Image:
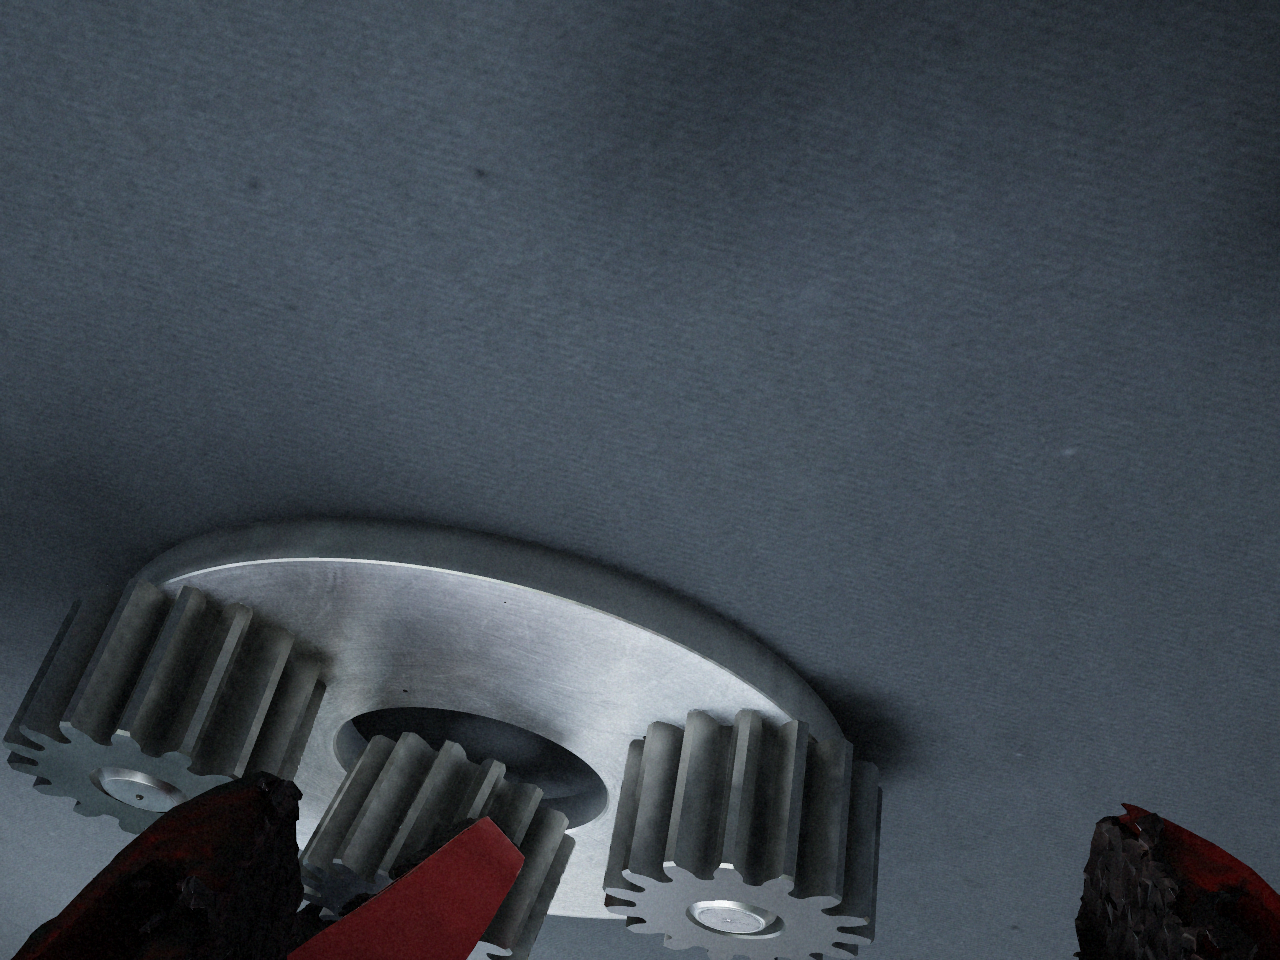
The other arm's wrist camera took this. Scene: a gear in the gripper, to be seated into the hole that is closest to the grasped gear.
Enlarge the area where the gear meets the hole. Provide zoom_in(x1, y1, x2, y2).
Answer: zoom_in(160, 460, 660, 960)
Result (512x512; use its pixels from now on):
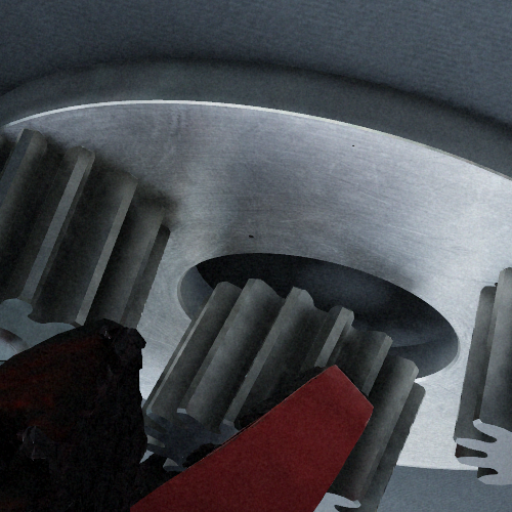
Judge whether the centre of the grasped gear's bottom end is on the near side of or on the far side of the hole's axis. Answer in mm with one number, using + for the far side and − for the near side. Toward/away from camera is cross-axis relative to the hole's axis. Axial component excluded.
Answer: -0.4
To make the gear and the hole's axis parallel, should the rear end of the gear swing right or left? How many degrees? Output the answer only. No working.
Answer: Right, 11 deg
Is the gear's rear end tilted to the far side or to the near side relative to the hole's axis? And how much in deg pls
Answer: Near side, 1 deg
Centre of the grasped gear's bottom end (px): [314, 348]
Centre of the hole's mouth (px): [318, 324]
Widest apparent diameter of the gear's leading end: 240 px
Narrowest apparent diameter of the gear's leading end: 96 px
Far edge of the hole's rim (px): [304, 375]
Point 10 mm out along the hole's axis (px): [304, 377]
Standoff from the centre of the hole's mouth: 4.6 mm
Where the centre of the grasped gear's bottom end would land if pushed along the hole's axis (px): [321, 324]
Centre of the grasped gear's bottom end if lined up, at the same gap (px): [311, 348]
